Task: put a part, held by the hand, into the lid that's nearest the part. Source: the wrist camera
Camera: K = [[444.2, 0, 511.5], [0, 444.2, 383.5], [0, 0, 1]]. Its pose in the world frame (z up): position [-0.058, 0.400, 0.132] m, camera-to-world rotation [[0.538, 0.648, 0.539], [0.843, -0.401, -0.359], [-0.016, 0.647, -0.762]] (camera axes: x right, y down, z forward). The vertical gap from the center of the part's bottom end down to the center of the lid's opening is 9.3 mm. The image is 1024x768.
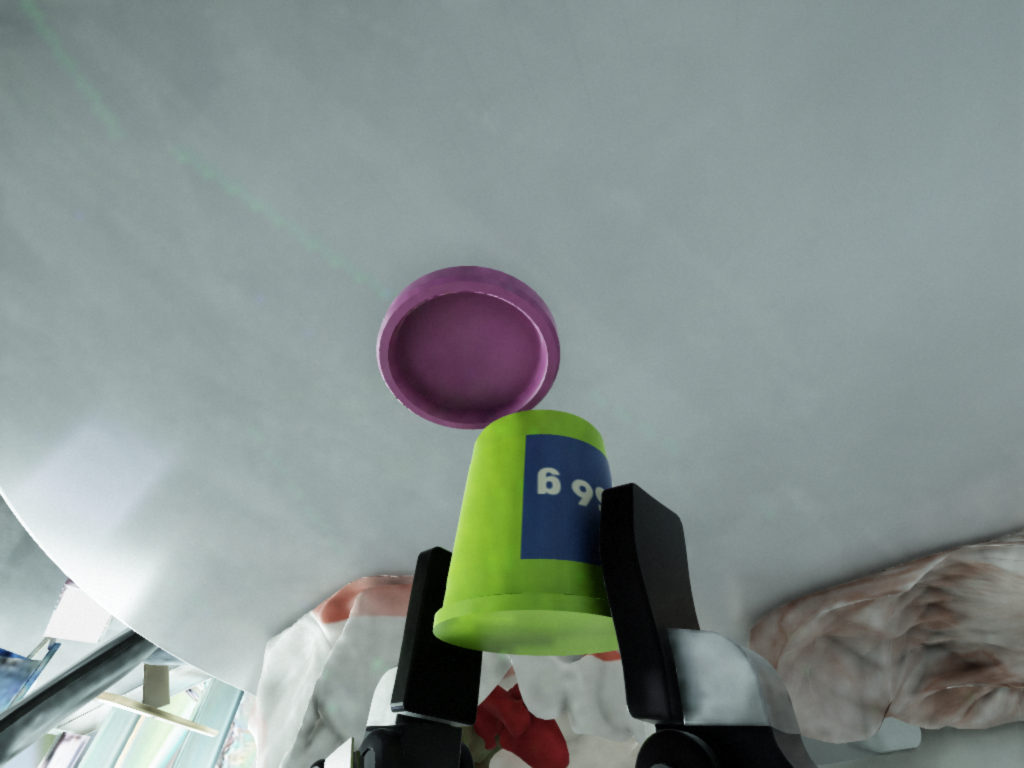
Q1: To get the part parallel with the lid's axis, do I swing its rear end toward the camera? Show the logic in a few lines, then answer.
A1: If it were straight, the part would be seen about 49° from end-on
It's seen about 58° from end-on
Its rear end leans 58 - 49 = 9° away from the camera, so its leading end points toward the camera
=> Yes

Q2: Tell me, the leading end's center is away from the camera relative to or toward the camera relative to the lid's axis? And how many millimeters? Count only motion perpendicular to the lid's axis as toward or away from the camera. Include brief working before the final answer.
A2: Leading end at [538, 447], lid at [467, 365]
Gap along the axis ≈ 9.3 mm
Pushed straight in, it lands at [537, 424]
Its miss has a component of 55.6 px away from the camera
Scale that way ≈ 2.66 px/mm
Offset = 55.6 / 2.66 = 20.9 mm
=> Away, 20.9 mm

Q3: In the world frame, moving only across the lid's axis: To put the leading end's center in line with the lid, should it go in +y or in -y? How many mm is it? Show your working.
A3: Move right ≈ -20.2 mm, along [0.57, 0.82, 0.00]
Move away from the camera ≈ -20.9 mm, along [0.82, -0.57, 0.00]
y: -20.2 × 0.82 + -20.9 × -0.57 = -4.7 mm
=> -y, 4.7 mm

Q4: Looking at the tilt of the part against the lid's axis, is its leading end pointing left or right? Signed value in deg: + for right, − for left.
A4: 1

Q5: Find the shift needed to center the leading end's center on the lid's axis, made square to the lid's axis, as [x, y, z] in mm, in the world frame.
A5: [-28.7, -4.5, 0.0]

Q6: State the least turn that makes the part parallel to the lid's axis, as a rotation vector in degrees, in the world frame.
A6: [-6, -8, 0]

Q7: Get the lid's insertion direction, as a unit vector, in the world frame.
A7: [0.00, 0.00, -1.00]
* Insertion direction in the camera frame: [0.02, -0.65, 0.76]
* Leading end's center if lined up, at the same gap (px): [464, 388]
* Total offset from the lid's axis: 29.0 mm
